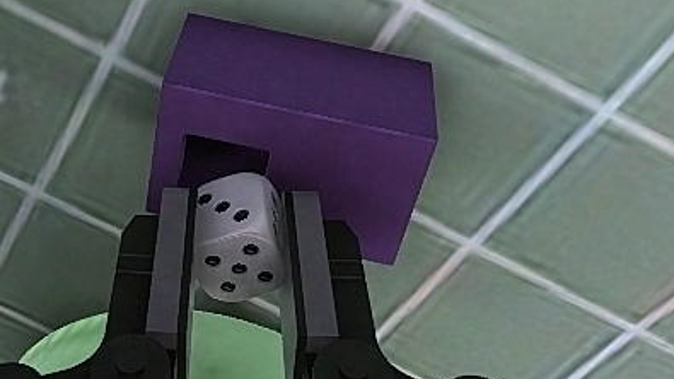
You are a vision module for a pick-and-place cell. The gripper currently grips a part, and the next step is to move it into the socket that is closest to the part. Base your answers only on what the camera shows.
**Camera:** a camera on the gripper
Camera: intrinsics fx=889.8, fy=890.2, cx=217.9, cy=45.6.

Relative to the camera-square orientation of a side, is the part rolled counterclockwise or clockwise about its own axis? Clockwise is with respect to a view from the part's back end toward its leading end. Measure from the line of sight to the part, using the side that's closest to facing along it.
Counterclockwise

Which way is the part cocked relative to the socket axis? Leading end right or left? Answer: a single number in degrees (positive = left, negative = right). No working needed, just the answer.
+8

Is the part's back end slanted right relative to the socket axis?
Yes

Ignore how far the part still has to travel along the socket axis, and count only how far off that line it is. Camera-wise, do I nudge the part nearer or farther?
nearer

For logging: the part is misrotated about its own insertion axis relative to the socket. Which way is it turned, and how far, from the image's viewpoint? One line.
counterclockwise 31 degrees
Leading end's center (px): (238, 205)
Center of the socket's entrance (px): (221, 176)
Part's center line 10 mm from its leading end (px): (238, 241)
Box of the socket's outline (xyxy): [172, 132, 272, 218]
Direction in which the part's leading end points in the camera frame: [0.01, -0.54, 0.84]
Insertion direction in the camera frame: [0.15, -0.52, 0.84]
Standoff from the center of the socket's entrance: 2.4 mm
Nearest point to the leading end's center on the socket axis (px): (219, 184)
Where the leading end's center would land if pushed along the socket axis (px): (240, 197)
